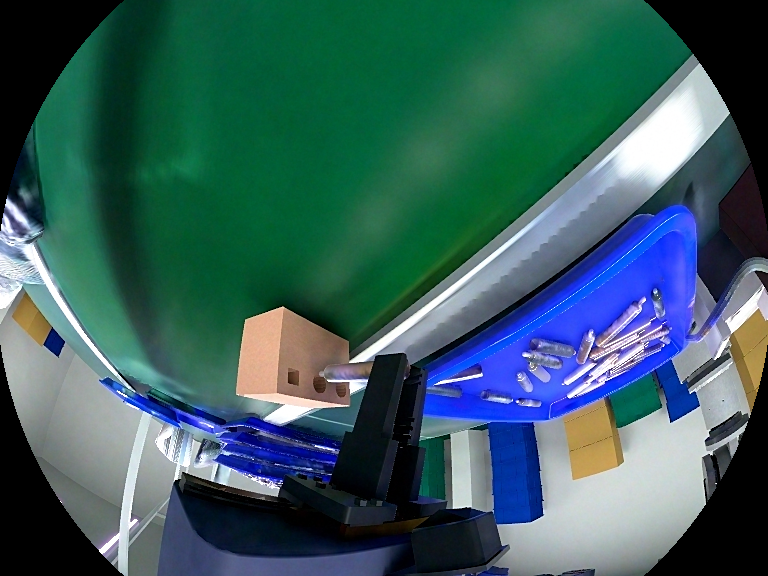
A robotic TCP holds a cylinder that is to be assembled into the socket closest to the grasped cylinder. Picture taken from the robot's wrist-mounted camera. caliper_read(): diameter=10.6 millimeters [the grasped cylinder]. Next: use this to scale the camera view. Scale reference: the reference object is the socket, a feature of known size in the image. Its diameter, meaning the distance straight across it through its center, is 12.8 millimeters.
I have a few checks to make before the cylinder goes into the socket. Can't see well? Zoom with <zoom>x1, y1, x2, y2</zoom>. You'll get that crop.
<zoom>300, 310, 400, 410</zoom>
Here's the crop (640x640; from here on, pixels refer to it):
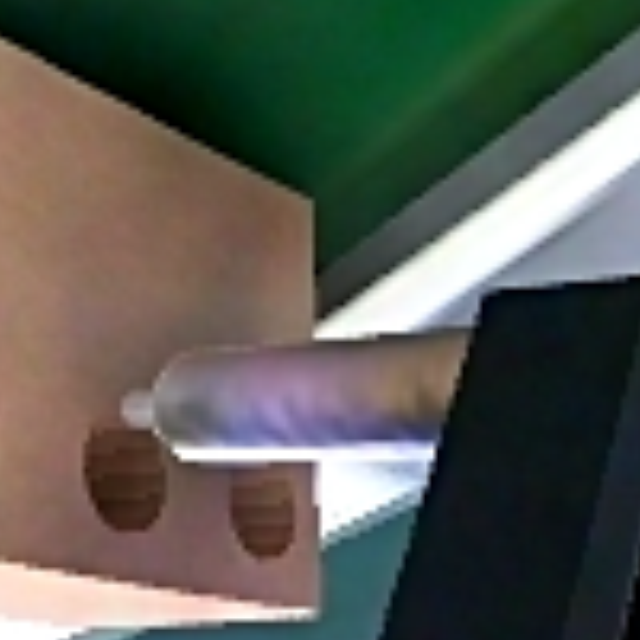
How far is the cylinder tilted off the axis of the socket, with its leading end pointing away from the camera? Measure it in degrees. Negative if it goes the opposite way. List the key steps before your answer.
If it were straight, the cylinder would be seen about 52° from end-on
It's seen about 37° from end-on
Its rear end leans 52 - 37 = 15° nearer to the camera, so its leading end points further from the camera
Answer: 15
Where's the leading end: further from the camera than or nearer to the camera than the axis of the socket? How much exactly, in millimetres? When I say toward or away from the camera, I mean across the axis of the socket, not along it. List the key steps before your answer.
Leading end at [132, 408], socket at [126, 472]
Gap along the axis ≈ 0.5 mm
Pushed straight in, it lands at [128, 409]
Its miss has a component of 11.8 px further from the camera
Scale that way ≈ 6.23 px/mm
Offset = 11.8 / 6.23 = 1.9 mm
Answer: Further, 1.9 mm
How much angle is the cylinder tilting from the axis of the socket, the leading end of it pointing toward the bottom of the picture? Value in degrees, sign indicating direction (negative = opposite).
-4
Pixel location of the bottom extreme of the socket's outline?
[136, 536]
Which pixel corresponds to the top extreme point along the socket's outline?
[116, 407]
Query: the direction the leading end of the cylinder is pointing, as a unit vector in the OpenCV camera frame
[-0.77, 0.25, 0.59]
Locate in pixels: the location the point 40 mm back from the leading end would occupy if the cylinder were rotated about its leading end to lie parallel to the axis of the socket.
[487, 354]
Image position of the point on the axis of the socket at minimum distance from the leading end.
[129, 471]
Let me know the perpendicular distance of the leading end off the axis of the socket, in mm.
6.5 mm
